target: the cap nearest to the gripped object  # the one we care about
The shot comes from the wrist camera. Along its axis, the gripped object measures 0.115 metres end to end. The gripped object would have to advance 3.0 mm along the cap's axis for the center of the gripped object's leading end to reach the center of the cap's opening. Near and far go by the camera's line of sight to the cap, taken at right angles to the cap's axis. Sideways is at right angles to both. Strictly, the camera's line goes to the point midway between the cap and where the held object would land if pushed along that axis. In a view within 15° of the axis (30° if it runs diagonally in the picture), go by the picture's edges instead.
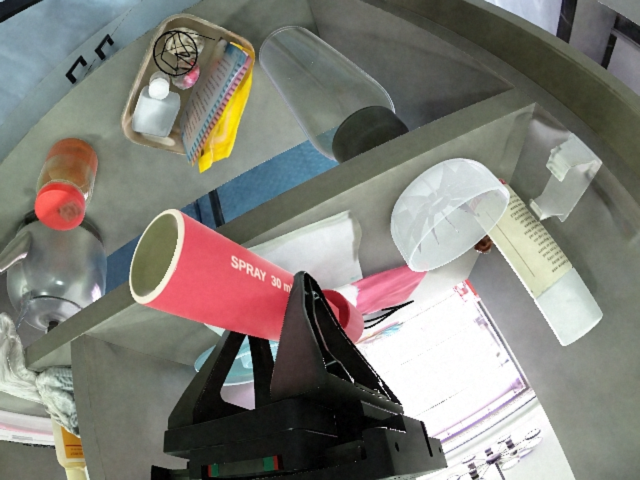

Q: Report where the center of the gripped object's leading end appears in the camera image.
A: [319, 320]
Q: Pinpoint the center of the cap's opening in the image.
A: [324, 315]
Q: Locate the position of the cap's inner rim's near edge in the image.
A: [345, 326]
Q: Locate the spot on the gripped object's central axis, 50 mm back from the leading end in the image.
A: [267, 301]
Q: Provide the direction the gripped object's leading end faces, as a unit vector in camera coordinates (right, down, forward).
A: [0.50, 0.39, 0.77]
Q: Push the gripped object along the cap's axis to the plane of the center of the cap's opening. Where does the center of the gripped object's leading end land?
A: [321, 321]
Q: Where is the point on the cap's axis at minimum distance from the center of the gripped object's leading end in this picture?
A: [322, 314]
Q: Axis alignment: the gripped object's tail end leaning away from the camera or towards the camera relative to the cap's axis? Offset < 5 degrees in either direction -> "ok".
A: Away
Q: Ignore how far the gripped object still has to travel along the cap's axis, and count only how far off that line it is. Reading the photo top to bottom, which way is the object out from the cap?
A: Toward the bottom
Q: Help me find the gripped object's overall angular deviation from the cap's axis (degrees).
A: 8 degrees
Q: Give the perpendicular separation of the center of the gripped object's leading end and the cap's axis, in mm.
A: 4 mm
